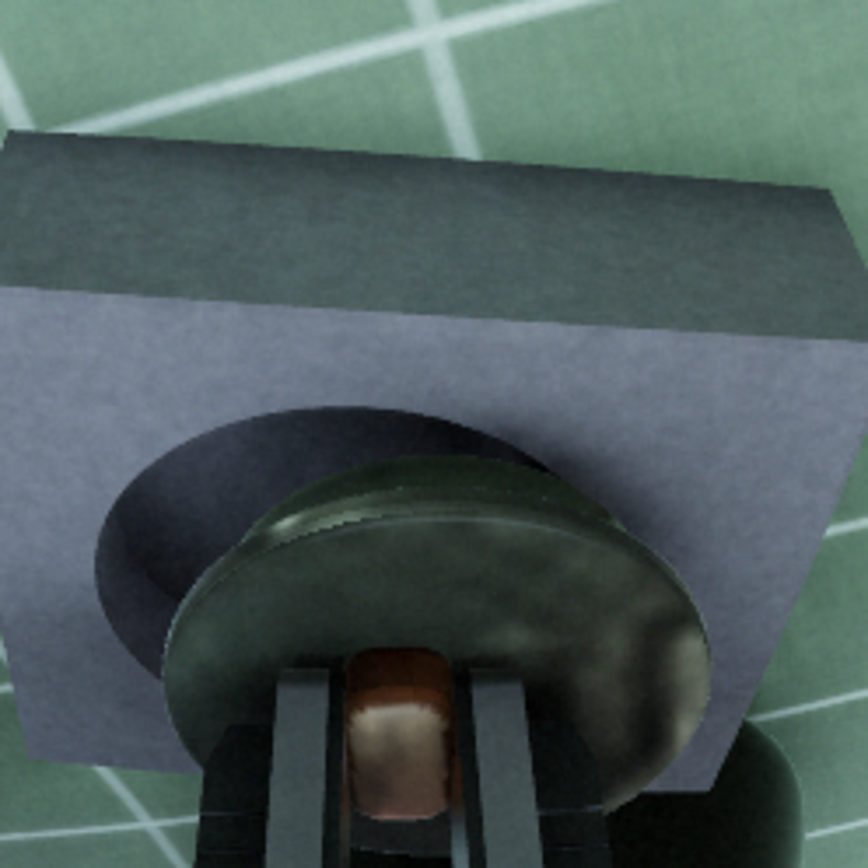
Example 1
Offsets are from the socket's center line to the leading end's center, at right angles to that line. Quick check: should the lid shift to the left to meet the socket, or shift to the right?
It should shift to the left.

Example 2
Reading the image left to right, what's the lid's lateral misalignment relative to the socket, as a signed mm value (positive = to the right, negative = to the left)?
+10 mm

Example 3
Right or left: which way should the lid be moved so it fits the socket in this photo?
left

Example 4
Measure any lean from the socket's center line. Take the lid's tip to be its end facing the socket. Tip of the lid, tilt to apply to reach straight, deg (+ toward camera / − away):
3°

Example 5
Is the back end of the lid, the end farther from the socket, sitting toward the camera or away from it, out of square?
Toward the camera

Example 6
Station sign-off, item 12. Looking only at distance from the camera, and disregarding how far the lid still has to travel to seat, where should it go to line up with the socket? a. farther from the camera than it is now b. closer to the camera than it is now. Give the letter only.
a

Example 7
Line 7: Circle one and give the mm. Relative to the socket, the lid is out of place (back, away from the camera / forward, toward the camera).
Forward, toward the camera, 1 mm

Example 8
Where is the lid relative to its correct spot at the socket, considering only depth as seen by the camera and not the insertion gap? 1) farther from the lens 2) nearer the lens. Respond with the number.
2
